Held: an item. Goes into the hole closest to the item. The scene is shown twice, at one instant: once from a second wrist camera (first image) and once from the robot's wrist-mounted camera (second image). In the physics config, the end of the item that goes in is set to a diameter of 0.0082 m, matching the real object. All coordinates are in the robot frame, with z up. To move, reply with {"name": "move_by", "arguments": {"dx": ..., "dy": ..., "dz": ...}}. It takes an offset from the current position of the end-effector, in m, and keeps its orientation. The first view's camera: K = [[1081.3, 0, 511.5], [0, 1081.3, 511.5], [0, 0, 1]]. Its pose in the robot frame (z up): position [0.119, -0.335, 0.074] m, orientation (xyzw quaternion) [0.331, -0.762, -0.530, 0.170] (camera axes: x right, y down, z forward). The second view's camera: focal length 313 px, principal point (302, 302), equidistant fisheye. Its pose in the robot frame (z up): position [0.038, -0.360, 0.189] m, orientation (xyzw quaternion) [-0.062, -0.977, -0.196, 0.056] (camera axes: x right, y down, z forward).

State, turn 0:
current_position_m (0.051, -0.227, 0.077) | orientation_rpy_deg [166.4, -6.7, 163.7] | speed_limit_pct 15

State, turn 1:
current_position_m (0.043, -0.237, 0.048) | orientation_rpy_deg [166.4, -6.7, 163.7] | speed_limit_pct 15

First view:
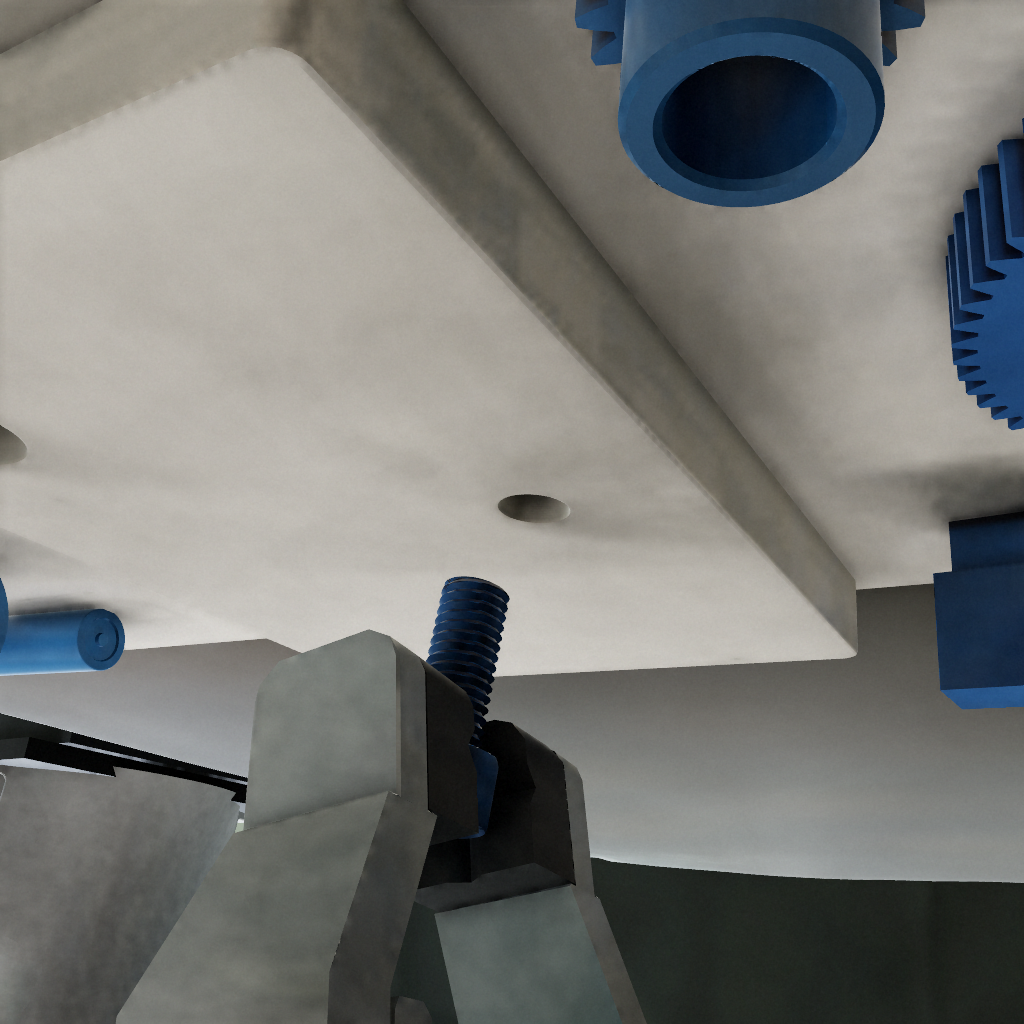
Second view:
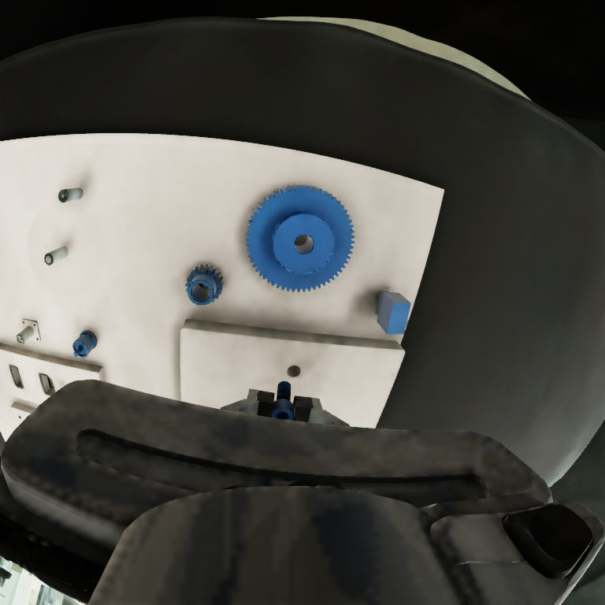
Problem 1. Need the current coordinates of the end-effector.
(0.043, -0.237, 0.048)
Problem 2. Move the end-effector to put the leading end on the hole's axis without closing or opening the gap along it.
{"name": "move_by", "arguments": {"dx": -0.008, "dy": -0.001, "dz": 0.000}}
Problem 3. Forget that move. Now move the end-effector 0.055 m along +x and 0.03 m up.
{"name": "move_by", "arguments": {"dx": 0.055, "dy": 0.000, "dz": 0.030}}
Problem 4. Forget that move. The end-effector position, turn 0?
(0.051, -0.227, 0.077)
